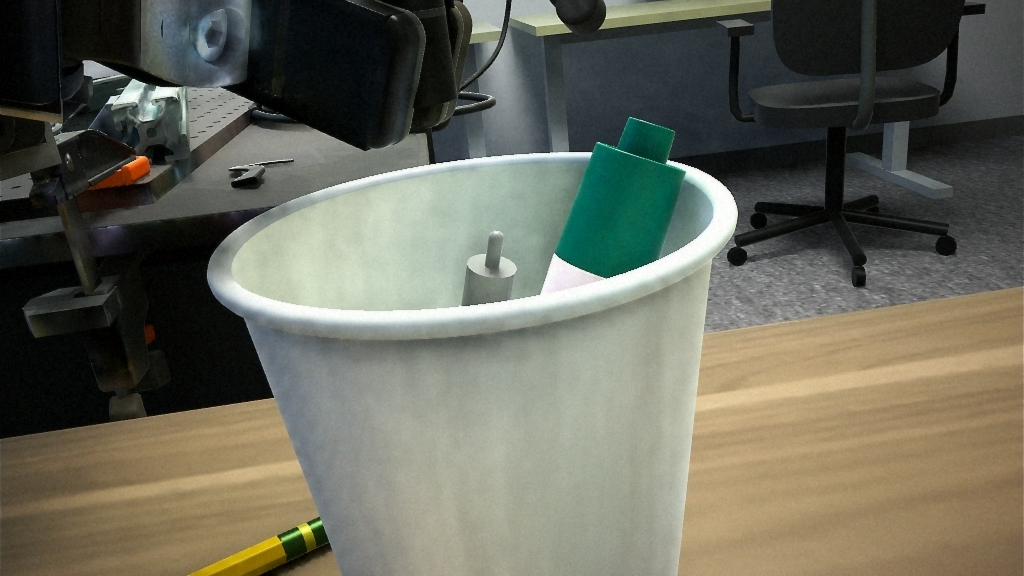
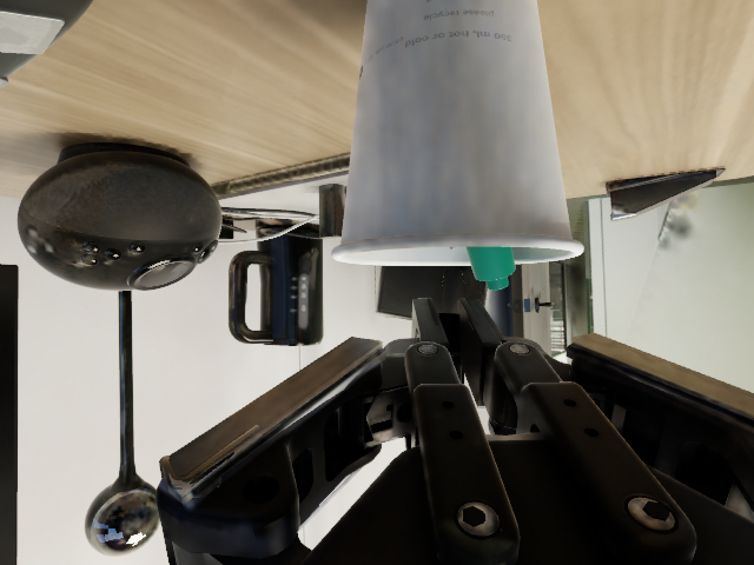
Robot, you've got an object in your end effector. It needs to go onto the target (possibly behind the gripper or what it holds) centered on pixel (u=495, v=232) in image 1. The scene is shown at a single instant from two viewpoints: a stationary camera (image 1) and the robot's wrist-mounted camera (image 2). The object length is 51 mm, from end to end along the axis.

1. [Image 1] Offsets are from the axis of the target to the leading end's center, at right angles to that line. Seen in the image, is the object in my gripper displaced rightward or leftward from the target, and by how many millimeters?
Leftward, 9.9 mm
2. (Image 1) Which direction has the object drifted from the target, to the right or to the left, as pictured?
It has drifted to the left.
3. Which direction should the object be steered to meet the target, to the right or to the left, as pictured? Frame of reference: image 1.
It should be steered to the right.
